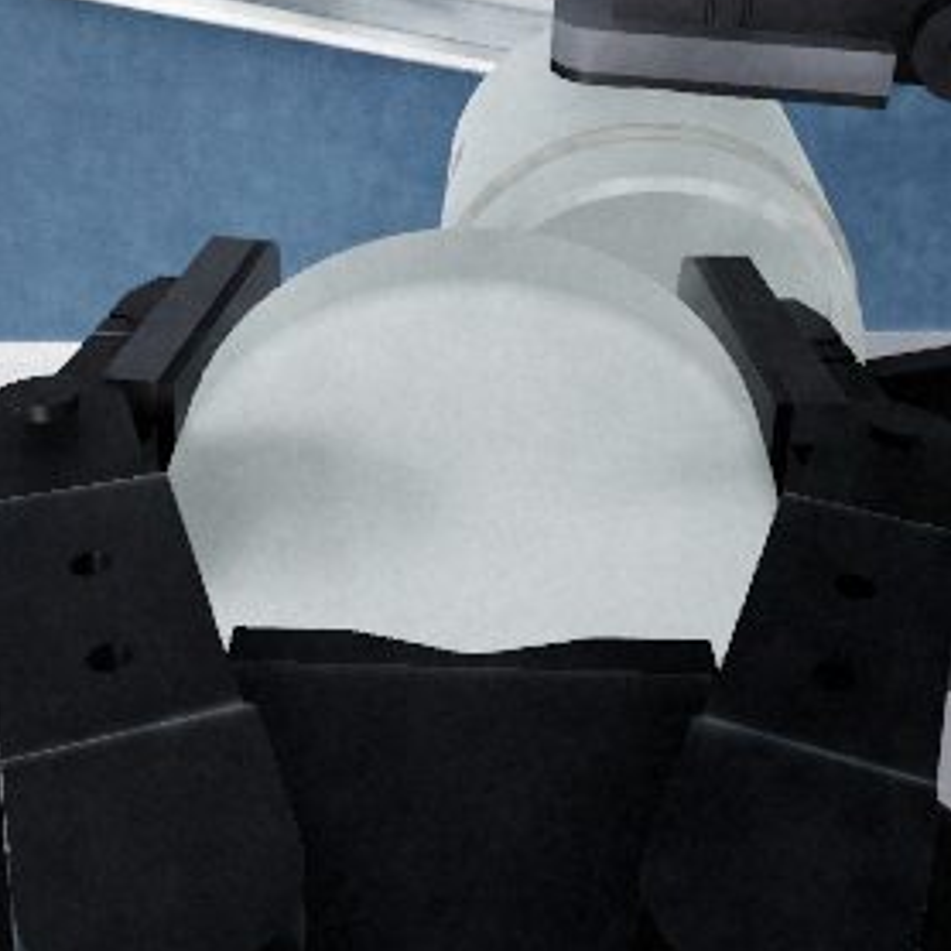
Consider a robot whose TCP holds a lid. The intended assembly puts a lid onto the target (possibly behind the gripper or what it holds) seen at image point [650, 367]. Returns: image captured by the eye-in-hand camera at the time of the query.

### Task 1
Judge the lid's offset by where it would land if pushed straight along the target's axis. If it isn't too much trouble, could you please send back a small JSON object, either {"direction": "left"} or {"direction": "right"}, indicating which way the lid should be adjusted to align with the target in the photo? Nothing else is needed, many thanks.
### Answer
{"direction": "right"}
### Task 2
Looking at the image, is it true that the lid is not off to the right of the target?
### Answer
Yes
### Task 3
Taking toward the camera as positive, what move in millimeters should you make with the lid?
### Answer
-2.1 mm
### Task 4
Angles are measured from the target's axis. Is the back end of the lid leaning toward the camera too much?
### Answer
Yes
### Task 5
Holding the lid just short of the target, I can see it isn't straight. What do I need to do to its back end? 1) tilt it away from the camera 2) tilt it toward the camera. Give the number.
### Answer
1
